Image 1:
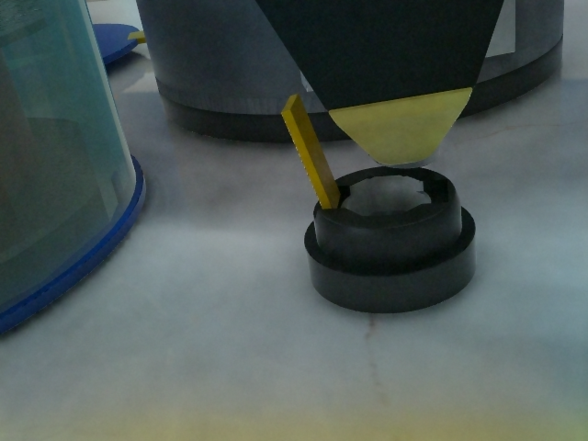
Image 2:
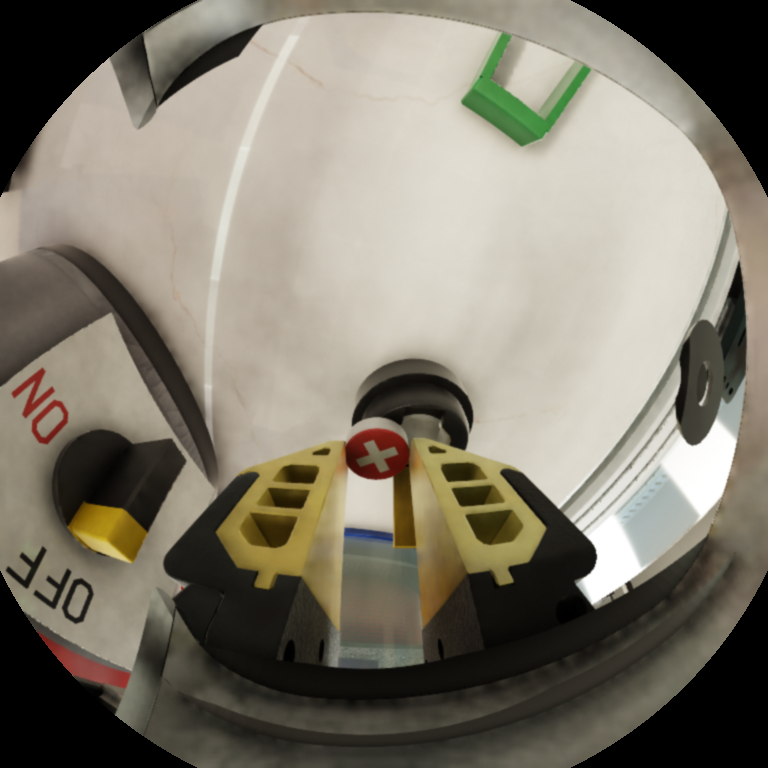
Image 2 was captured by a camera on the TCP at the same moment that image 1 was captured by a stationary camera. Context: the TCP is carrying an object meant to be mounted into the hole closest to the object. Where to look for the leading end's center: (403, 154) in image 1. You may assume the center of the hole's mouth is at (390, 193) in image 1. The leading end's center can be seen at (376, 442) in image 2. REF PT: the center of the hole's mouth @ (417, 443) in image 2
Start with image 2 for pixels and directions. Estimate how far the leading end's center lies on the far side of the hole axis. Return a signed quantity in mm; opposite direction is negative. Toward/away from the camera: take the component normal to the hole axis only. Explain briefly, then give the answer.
Image 2: leading end at (376, 442), hole at (417, 443)
Image 1: leading end at (403, 154), hole at (390, 193)
Let g be the gap along the axis, d the offset away from image 2's camera, and s the offset to the right in image 2
s ≈ -15.0 mm
In image 2 it looks -2.6 mm out along the axis: 0.68 g + 0.73 d + 0.07 s = -2.6
In image 1 it looks 11.8 mm out along the axis: 0.89 g - 0.05 d - 0.44 s = 11.8
Solving: g = 5.4 mm, d = -7.2 mm
Answer: -7.2
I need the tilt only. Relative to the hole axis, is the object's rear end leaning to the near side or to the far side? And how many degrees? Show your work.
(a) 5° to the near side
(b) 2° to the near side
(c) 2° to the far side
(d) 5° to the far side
If it were straight, the object would be seen about 42° from end-on
It's seen about 37° from end-on
Its rear end leans 42 - 37 = 5° to the near side, so its leading end points to the far side
Answer: a
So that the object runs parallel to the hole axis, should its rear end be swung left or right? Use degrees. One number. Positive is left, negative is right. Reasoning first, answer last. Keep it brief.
Leading end at (376, 442)
10 mm back along its center line: (377, 460)
If it were straight, that would be at (376, 463)
The difference has a component of 0.6 px right
At about 3.04 px/mm, that's 0.6 / 3.04 = 0.2 mm
Its rear end leans asin(0.2 / 10) = 1° that way, so its leading end points left
Answer: 1
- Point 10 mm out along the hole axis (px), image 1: (387, 162)
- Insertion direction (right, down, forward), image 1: [0.15, 0.87, 0.47]
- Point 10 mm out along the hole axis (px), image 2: (420, 462)
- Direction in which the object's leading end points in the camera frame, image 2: [-0.03, -0.43, 0.90]
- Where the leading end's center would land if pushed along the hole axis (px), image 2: (376, 433)
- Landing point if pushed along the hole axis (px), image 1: (405, 169)
